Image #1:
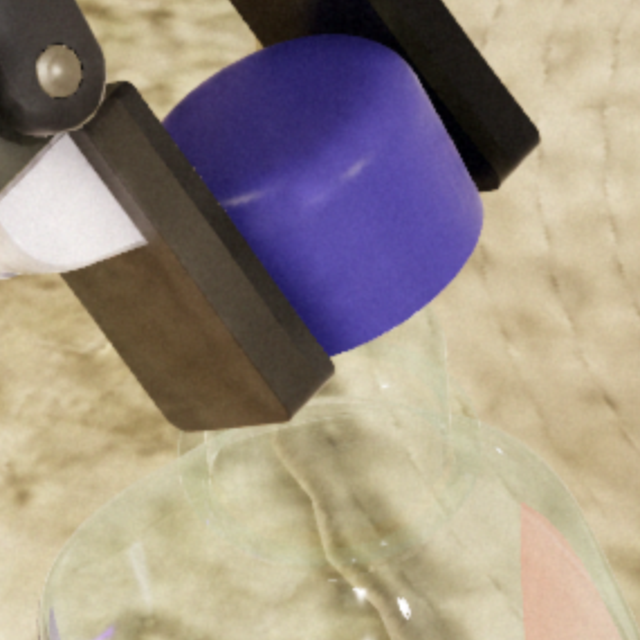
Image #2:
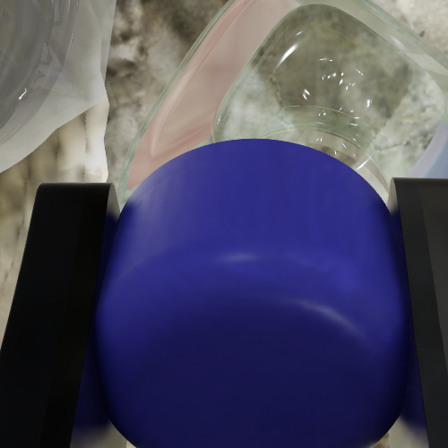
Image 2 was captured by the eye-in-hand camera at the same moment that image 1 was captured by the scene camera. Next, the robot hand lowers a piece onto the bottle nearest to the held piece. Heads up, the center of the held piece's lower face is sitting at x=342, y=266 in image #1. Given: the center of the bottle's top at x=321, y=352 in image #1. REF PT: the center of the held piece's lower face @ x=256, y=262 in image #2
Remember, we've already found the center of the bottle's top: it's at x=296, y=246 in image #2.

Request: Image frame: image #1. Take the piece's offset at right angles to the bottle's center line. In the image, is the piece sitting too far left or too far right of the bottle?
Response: Right

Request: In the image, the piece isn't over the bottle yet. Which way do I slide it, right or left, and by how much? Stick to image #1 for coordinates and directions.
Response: Left, 2.8 mm

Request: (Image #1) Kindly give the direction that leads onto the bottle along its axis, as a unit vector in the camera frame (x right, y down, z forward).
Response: [0.09, 0.70, 0.71]

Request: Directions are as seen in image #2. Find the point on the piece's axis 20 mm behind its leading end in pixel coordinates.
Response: x=252, y=399

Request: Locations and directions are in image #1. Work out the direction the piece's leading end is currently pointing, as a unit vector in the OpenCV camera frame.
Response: [0.42, 0.75, 0.51]

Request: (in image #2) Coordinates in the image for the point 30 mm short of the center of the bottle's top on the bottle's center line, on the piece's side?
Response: x=274, y=334

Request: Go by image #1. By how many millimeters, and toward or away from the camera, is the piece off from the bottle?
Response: 2.5 mm away from the camera.

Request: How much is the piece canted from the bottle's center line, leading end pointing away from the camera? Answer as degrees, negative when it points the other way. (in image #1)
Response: -11

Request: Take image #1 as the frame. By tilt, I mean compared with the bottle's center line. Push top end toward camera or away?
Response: toward

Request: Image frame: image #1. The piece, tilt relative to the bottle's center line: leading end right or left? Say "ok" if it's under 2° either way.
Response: right

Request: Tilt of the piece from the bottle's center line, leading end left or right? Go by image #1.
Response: right

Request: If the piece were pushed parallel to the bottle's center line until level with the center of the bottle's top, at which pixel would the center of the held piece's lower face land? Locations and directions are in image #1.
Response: x=347, y=332

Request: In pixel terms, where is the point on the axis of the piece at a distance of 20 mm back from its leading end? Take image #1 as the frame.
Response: x=261, y=113

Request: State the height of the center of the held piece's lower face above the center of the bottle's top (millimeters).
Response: 9.4 mm

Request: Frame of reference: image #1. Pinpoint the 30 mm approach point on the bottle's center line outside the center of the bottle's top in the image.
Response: x=303, y=137

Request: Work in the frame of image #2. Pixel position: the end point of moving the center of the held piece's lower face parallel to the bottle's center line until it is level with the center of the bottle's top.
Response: x=265, y=242

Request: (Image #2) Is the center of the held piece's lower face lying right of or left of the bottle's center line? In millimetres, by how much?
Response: left, 3.7 mm

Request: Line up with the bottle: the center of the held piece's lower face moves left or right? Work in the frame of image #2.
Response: right
